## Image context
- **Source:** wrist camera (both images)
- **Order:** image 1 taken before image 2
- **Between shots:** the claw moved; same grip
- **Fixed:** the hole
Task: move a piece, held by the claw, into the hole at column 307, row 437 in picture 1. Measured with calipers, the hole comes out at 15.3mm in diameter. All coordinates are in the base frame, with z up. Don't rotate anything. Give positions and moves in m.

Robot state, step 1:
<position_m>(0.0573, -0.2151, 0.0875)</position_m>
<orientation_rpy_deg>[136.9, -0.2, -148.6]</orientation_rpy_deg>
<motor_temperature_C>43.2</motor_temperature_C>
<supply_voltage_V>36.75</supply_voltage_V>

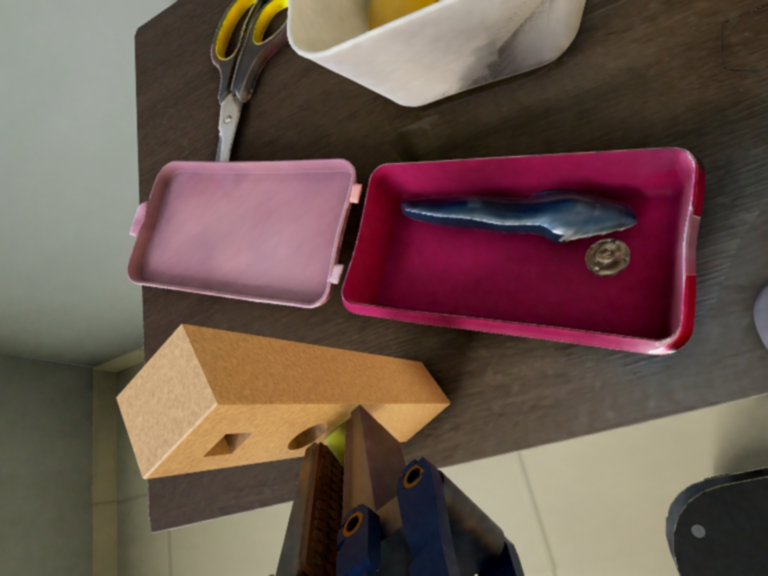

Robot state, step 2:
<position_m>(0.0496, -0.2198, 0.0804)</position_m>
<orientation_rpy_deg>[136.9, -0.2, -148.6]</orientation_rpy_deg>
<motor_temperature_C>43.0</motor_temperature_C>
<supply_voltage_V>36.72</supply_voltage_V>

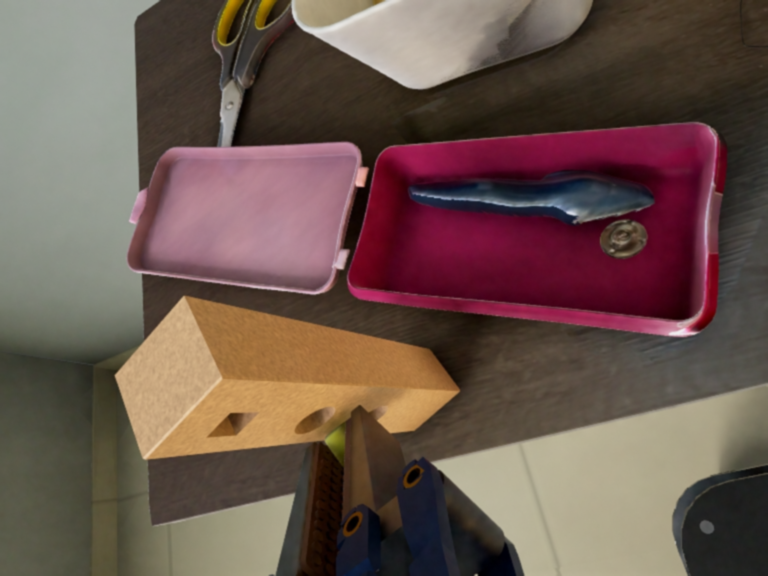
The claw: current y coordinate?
-0.2198
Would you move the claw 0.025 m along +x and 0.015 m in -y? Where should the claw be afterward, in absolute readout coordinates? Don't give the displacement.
(0.0746, -0.2348, 0.0804)
